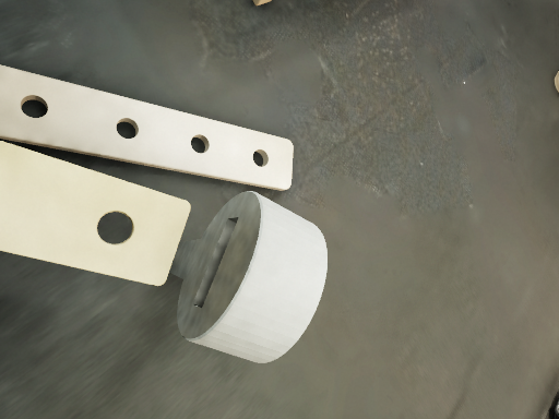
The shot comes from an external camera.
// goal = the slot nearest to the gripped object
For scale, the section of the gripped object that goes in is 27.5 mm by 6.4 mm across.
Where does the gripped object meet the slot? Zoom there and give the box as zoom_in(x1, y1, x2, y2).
zoom_in(0, 60, 330, 390)
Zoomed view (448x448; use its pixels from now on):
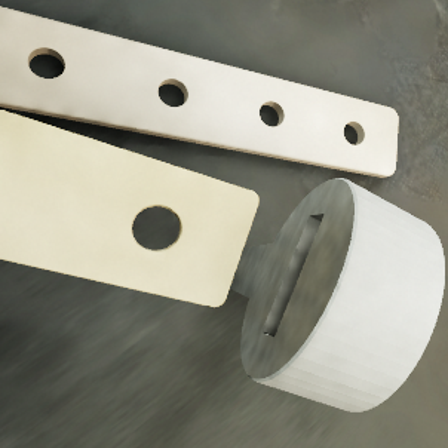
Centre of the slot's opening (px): (293, 272)
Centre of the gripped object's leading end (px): (242, 249)
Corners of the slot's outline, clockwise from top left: (309, 215), (324, 213), (274, 337), (261, 331)
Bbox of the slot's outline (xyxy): [261, 213, 324, 337]
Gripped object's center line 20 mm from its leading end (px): (152, 224)
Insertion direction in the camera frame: [0.79, 0.43, 0.43]
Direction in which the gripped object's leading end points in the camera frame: [0.88, 0.31, 0.37]
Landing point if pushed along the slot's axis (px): (288, 269)
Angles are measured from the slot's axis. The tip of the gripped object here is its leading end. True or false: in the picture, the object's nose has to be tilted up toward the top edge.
False
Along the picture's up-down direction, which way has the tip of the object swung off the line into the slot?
Upward
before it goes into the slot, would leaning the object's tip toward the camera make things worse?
yes
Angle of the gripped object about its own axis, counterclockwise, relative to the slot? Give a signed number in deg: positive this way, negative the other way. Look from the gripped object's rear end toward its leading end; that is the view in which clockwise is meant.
-4.3
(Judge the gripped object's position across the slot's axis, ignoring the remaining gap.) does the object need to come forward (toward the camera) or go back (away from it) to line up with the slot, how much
forward, 3.9 mm
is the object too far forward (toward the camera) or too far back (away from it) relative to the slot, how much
too far back, 3.9 mm
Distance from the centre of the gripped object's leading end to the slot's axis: 3.9 mm
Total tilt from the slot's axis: 9.3°
